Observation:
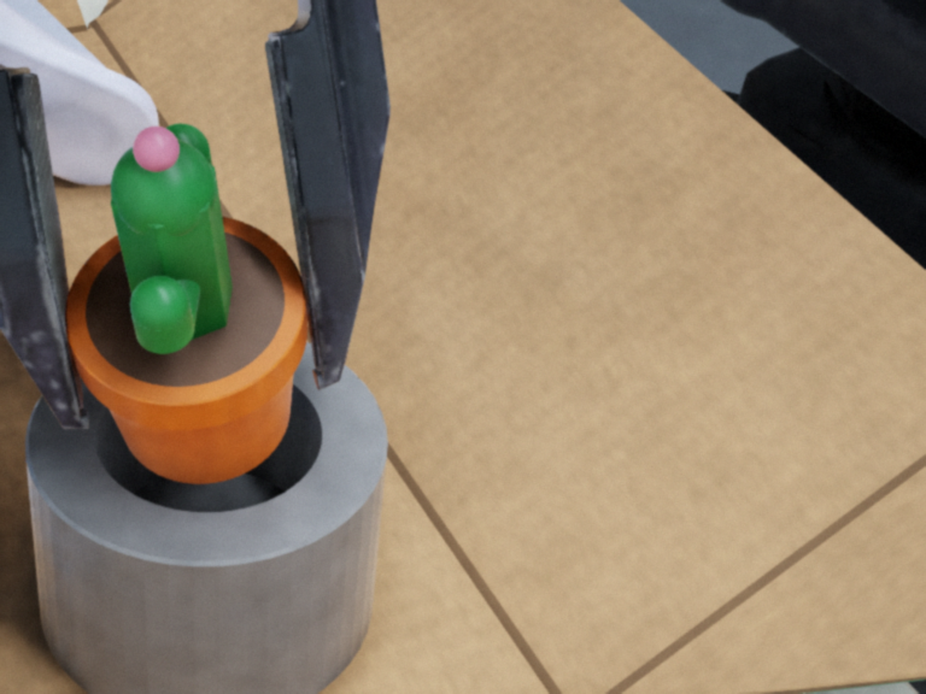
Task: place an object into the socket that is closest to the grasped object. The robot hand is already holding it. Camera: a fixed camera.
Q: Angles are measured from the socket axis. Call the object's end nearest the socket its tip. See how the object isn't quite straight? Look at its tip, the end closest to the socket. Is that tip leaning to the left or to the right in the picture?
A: Right
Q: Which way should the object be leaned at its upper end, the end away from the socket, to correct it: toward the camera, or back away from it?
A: Back away from it
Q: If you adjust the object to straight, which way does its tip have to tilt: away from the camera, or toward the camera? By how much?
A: Toward the camera, 15 degrees
